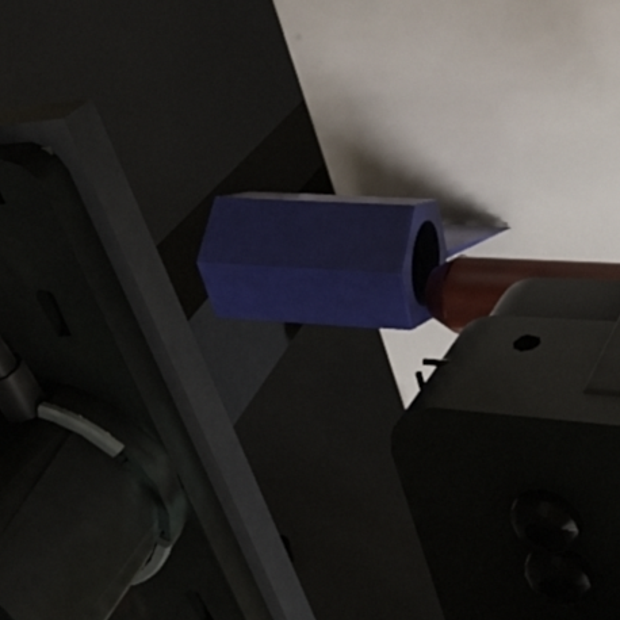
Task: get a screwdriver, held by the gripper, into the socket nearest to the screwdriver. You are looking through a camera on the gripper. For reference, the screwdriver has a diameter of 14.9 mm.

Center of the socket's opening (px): (426, 263)
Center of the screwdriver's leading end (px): (433, 292)
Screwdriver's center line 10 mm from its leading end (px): (480, 295)
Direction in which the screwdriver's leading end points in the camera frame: [-0.92, -0.01, 0.40]
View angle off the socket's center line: 71°
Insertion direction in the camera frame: [-0.97, -0.04, 0.22]

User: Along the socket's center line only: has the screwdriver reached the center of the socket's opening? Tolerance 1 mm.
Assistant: Yes
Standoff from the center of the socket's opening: 1.0 mm
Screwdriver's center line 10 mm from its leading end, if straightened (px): (483, 295)
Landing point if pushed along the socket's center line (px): (428, 292)

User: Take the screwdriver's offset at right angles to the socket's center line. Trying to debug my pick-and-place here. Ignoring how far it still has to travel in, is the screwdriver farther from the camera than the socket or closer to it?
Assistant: Farther

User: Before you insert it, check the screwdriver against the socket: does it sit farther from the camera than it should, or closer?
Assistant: Farther

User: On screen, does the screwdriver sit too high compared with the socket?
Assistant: No

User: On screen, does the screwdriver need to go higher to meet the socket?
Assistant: Yes

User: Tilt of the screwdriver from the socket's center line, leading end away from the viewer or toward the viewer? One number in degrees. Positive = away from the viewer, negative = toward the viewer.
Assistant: 11
